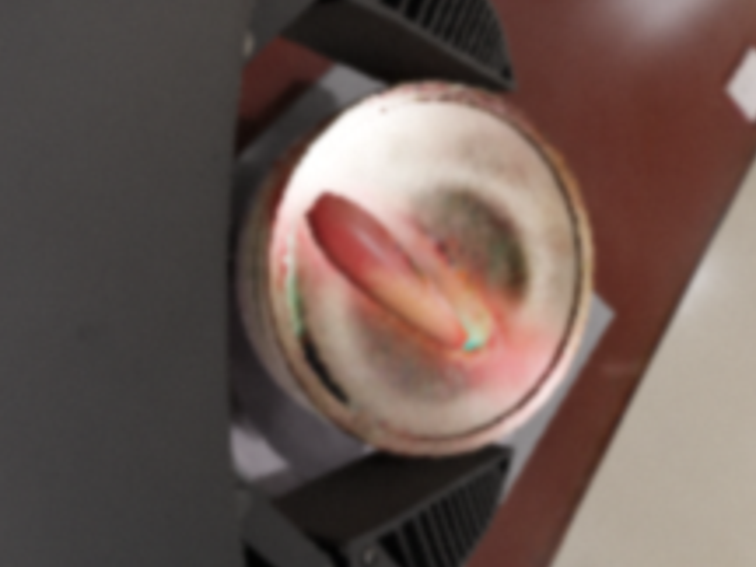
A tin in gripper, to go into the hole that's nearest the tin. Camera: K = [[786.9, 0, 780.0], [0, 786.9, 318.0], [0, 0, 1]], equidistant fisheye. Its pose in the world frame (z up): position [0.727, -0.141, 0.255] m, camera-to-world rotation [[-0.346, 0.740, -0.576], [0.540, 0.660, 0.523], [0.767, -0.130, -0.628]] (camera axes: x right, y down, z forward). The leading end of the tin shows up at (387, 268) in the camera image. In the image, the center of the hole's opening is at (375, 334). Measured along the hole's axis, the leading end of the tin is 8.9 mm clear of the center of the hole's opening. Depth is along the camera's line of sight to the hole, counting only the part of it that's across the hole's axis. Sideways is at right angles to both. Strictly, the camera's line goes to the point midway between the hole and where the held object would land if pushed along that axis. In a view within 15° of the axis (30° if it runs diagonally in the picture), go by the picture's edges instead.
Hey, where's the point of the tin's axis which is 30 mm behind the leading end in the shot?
(442, 269)
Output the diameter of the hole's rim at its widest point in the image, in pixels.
316 px
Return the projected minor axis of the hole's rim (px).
280 px
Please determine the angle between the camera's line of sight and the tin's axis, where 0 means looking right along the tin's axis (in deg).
23 degrees
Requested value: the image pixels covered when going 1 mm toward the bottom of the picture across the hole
4.1
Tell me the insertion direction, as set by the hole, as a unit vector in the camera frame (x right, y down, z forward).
[-0.77, 0.13, 0.63]
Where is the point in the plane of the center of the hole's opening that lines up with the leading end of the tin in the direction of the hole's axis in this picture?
(374, 275)
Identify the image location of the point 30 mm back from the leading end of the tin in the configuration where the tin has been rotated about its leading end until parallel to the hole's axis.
(440, 242)
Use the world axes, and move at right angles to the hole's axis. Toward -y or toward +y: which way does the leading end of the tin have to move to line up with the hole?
+y
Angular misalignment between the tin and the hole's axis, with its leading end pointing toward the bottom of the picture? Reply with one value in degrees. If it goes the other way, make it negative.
-10
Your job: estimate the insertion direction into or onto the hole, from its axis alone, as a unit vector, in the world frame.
[0.00, 0.00, -1.00]
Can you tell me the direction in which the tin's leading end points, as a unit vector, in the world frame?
[-0.12, -0.14, -0.98]
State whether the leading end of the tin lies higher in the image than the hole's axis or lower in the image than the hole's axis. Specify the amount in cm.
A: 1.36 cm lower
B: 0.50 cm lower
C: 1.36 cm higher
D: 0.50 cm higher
C
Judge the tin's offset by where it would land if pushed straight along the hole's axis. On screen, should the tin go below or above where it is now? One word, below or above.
below
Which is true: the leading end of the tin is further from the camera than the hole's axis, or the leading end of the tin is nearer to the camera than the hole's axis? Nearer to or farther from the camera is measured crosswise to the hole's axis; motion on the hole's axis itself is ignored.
Further
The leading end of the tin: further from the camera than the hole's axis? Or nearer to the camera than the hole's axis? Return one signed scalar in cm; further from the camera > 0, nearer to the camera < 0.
0.55
